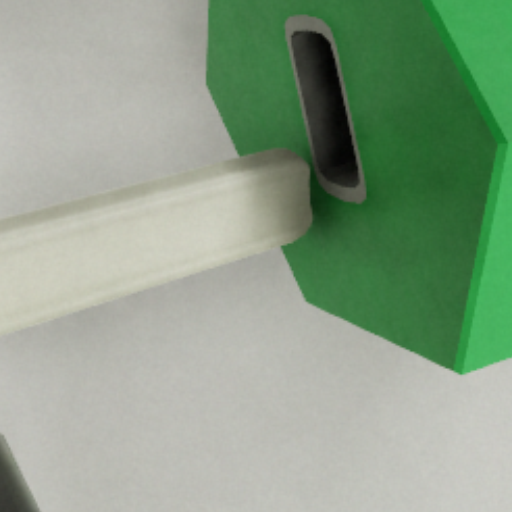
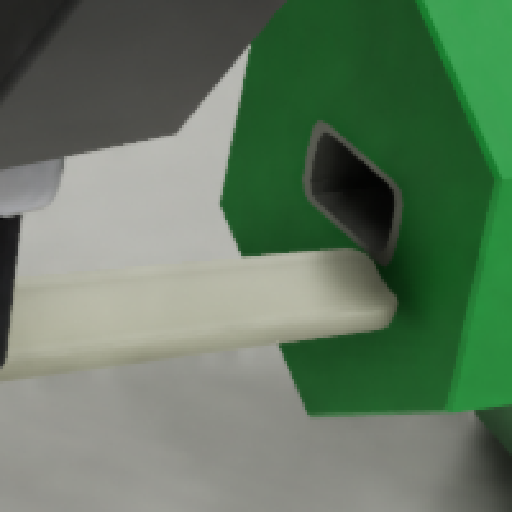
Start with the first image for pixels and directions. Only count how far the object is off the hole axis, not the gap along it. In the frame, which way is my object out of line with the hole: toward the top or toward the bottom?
bottom
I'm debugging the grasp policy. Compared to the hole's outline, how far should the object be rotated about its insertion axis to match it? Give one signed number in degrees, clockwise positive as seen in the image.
-16.1°
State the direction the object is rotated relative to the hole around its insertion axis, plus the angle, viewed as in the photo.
clockwise, 16.1°
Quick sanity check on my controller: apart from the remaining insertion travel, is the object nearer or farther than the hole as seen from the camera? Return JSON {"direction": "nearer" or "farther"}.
{"direction": "farther"}
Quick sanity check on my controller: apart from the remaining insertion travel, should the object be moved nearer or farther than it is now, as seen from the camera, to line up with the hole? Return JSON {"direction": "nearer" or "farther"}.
{"direction": "nearer"}
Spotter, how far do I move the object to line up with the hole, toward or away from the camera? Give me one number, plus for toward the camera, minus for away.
+9 mm
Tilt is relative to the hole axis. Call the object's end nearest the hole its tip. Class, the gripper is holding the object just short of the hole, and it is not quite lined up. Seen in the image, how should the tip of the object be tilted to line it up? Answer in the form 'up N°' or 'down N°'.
up 1.5°
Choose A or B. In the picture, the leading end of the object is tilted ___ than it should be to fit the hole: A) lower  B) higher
A
